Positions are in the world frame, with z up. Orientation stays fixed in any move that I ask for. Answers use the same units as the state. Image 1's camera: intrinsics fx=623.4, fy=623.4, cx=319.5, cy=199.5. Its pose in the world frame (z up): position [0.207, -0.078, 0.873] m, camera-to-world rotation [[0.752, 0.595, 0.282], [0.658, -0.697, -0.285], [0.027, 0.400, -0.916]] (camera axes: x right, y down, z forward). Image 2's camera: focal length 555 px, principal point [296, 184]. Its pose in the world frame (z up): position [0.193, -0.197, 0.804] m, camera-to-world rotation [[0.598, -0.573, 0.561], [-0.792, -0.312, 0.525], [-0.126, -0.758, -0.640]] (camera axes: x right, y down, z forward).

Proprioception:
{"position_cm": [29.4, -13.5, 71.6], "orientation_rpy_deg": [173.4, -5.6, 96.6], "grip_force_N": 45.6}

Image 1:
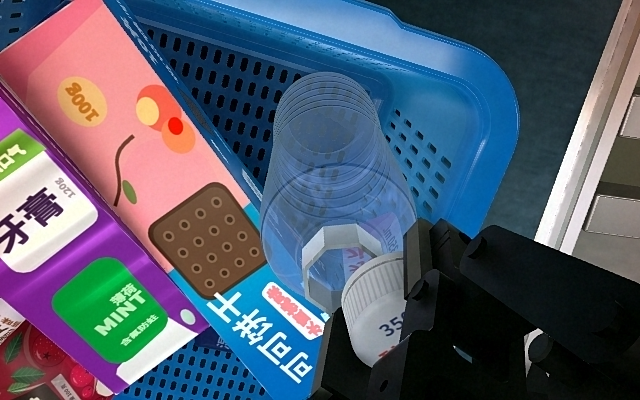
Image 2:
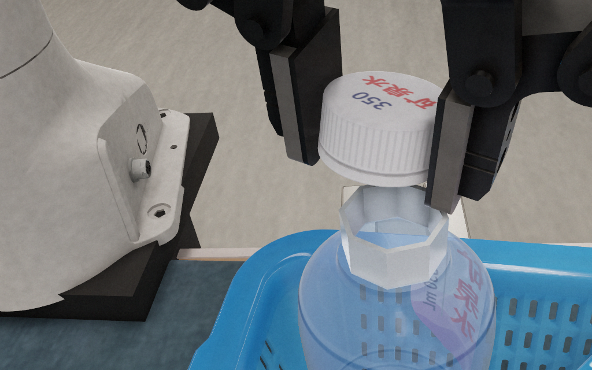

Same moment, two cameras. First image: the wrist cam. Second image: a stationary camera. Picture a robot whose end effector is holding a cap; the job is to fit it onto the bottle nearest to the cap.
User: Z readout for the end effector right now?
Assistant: 71.6

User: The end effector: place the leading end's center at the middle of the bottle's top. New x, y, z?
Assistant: [28.3, -14.5, 70.8]
